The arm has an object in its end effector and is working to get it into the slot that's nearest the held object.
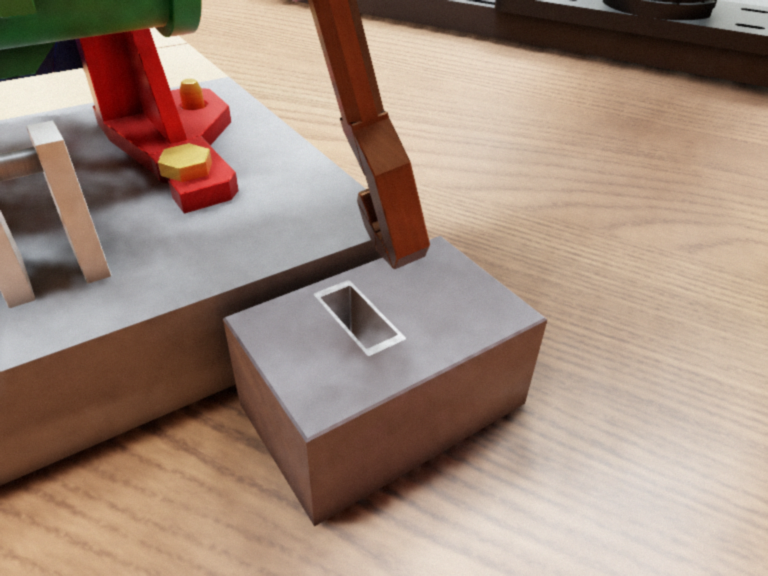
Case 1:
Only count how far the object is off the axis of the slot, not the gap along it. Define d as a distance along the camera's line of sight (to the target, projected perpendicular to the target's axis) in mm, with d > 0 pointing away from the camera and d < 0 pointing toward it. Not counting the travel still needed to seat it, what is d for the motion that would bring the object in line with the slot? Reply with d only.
-1.4

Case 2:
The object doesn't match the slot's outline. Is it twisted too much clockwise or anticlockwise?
clockwise

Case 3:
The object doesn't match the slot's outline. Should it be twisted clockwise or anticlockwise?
anticlockwise

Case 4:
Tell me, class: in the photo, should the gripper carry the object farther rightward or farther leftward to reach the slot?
It should carry it farther leftward.

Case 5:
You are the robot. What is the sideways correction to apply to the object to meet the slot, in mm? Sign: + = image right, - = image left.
-9.8 mm

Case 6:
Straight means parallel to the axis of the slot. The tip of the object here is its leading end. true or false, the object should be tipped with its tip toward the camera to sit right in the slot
false

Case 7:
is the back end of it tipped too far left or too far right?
left

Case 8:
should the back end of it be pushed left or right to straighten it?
right

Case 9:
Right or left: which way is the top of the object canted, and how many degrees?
Left, 15.5 degrees
